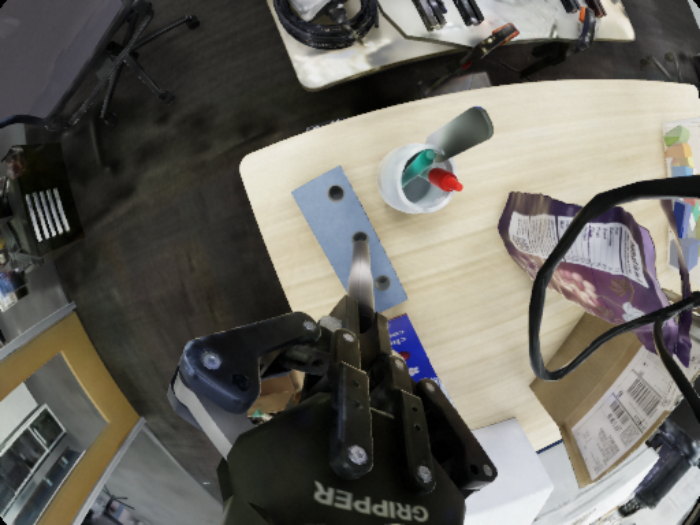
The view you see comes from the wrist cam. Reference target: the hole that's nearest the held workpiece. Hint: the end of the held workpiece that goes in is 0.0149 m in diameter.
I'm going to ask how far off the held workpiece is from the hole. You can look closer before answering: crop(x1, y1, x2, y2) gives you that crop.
crop(310, 180, 450, 320)
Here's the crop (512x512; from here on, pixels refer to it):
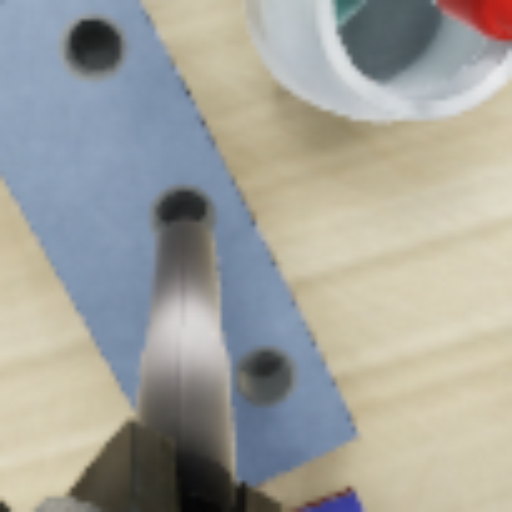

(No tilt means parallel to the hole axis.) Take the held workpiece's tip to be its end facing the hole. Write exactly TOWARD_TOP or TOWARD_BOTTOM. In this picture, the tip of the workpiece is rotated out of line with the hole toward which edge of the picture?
TOWARD_TOP

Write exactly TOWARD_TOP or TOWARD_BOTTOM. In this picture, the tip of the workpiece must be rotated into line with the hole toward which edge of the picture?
TOWARD_BOTTOM

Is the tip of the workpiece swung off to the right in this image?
Yes.

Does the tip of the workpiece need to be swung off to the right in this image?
No.

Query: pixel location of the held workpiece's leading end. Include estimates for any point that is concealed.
(185, 246)

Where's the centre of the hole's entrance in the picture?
(183, 217)

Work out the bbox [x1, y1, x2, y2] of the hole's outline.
[154, 189, 211, 245]

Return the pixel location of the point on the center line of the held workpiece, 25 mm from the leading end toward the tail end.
(185, 285)

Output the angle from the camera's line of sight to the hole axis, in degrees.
13

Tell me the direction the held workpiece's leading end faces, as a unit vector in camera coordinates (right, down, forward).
[0.04, -0.40, 0.92]

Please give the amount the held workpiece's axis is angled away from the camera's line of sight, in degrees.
21

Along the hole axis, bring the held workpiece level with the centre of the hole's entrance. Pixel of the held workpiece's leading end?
(182, 217)
